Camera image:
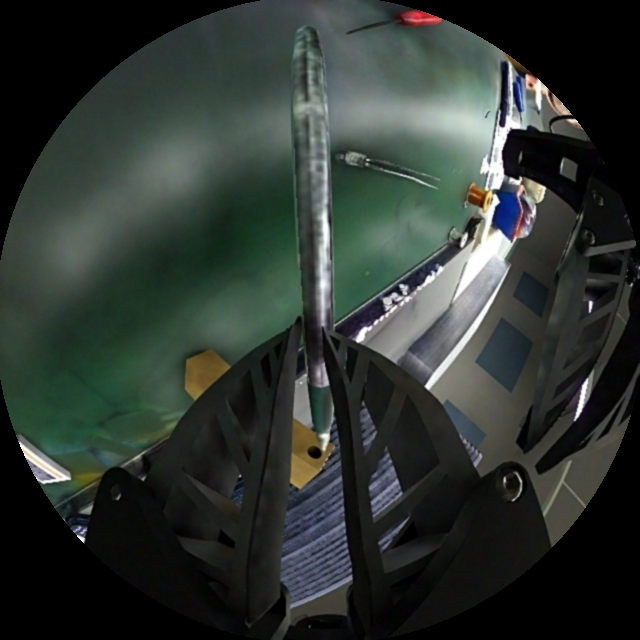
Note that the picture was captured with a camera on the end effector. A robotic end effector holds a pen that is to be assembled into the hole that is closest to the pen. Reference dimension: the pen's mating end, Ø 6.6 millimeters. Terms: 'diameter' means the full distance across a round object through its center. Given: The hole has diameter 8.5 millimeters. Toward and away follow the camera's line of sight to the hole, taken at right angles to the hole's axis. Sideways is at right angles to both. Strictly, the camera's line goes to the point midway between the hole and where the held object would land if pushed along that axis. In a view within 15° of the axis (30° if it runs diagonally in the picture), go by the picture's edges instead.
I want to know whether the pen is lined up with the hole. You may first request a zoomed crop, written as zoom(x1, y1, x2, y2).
zoom(280, 390, 380, 490)
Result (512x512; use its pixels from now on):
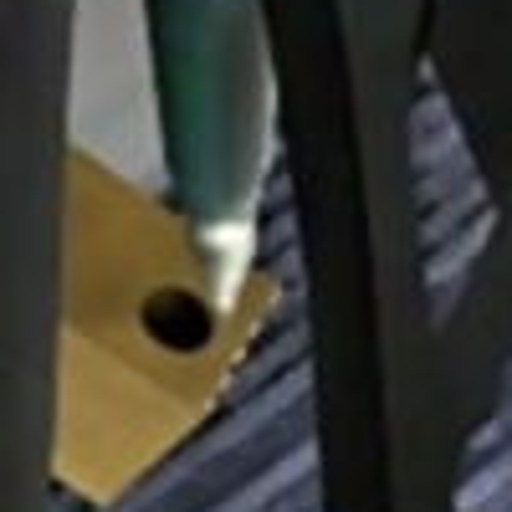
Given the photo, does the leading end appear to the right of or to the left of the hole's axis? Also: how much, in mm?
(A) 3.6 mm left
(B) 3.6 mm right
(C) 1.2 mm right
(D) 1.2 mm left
B
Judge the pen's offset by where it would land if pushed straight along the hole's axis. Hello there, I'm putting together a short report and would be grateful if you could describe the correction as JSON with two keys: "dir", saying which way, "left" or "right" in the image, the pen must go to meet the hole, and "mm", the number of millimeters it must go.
{"dir": "left", "mm": 3.6}
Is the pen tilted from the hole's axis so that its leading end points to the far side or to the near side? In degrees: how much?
far side, 15 degrees
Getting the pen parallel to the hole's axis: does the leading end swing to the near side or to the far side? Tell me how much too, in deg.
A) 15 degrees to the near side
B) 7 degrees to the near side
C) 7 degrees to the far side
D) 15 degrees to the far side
A
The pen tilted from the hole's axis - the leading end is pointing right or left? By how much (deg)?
right, 21 degrees
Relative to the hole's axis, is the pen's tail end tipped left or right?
left
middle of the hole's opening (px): (177, 319)
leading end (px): (225, 315)
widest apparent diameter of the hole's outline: 79 px
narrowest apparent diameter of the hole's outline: 61 px
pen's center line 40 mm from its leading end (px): (213, 68)
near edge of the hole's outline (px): (155, 342)
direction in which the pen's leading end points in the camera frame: [0.04, 0.90, 0.43]
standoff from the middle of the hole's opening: 3.1 mm
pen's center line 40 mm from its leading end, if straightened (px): (420, 90)
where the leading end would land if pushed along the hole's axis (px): (213, 328)
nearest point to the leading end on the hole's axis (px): (188, 306)
